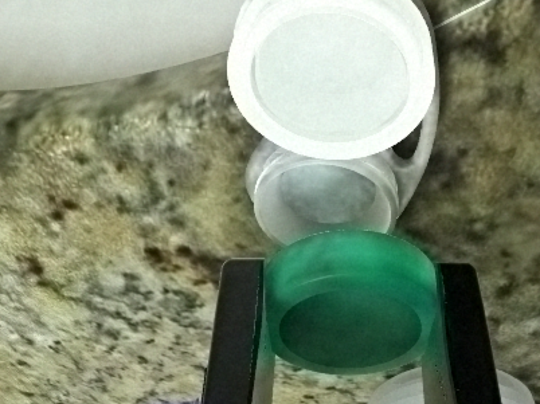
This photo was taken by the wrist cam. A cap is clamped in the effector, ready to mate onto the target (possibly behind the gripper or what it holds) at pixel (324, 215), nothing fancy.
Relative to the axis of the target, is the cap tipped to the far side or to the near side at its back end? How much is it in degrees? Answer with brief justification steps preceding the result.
If it were straight, the cap would be seen about 53° from end-on
It's seen about 53° from end-on
Its back end leans 53 - 53 = 0°
Answer: 0°
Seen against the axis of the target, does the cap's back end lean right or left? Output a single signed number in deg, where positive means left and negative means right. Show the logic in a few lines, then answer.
Leading end at [349, 288]
10 mm back along its center line: [350, 337]
If it were straight, that would be at [345, 337]
The difference has a component of 4.9 px right
At about 6.1 px/mm, that's 4.9 / 6.1 = 0.8 mm
Its back end leans asin(0.8 / 10) = 5° that way, so its leading end points left
Answer: -5
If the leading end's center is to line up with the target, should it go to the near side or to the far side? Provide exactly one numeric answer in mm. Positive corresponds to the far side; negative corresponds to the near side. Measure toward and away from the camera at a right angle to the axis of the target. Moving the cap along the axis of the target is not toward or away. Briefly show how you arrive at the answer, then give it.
Leading end at [349, 288], target at [324, 215]
Gap along the axis ≈ 14.4 mm
Pushed straight on, it lands at [354, 228]
Its miss has a component of 10.1 px to the far side
Scale that way ≈ 3.66 px/mm
Offset = 10.1 / 3.66 = 2.8 mm
Answer: -2.8
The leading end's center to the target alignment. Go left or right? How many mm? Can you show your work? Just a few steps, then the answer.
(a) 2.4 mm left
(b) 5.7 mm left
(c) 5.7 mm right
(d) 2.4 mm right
Leading end at [349, 288], target at [324, 215]
Gap along the axis ≈ 14.4 mm
Pushed straight on, it lands at [354, 228]
Its miss has a component of 30.5 px right
Scale that way ≈ 5.35 px/mm
Offset = 30.5 / 5.35 = 5.7 mm
Answer: b
